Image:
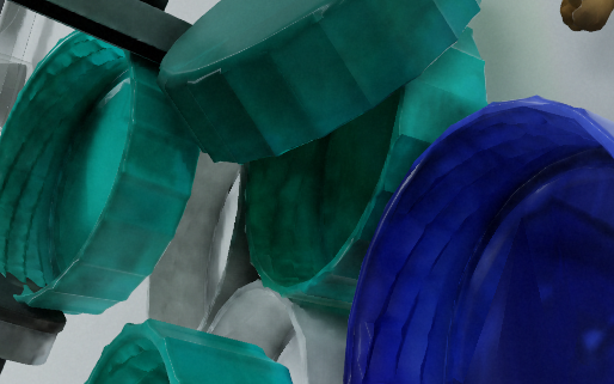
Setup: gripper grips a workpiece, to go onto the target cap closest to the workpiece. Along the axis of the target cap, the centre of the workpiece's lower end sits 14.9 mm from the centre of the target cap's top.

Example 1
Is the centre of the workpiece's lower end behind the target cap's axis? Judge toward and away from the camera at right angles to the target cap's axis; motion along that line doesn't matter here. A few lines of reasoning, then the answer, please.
Leading end at (121, 181), target cap at (189, 231)
Gap along the axis ≈ 14.9 mm
Pushed straight on, it lands at (214, 204)
Its miss has a component of 17.5 px toward the viewer
Scale that way ≈ 2.07 px/mm
Offset = 17.5 / 2.07 = 8.5 mm
Final answer: no
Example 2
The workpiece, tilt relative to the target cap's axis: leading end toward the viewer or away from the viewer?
away
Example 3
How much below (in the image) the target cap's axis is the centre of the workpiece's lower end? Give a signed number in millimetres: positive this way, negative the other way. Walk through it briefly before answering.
Leading end at (121, 181), target cap at (189, 231)
Gap along the axis ≈ 14.9 mm
Pushed straight on, it lands at (214, 204)
Its miss has a component of 32.6 px toward the top of the picture
Scale that way ≈ 6.46 px/mm
Offset = 32.6 / 6.46 = 5.0 mm
Final answer: -5.0
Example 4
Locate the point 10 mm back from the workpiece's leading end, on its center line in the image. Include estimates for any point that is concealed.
(62, 161)
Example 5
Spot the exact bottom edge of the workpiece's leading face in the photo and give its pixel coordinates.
(78, 315)
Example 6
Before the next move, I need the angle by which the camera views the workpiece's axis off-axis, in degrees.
61 degrees
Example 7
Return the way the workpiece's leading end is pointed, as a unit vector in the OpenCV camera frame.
[0.74, 0.33, 0.58]
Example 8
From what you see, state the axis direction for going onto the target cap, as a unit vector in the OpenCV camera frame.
[0.90, 0.27, 0.35]
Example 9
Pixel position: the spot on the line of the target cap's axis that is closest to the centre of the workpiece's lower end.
(100, 210)
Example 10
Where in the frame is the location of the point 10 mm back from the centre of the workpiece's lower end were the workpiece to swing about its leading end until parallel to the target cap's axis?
(55, 164)
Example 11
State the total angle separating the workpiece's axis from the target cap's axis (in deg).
16 degrees
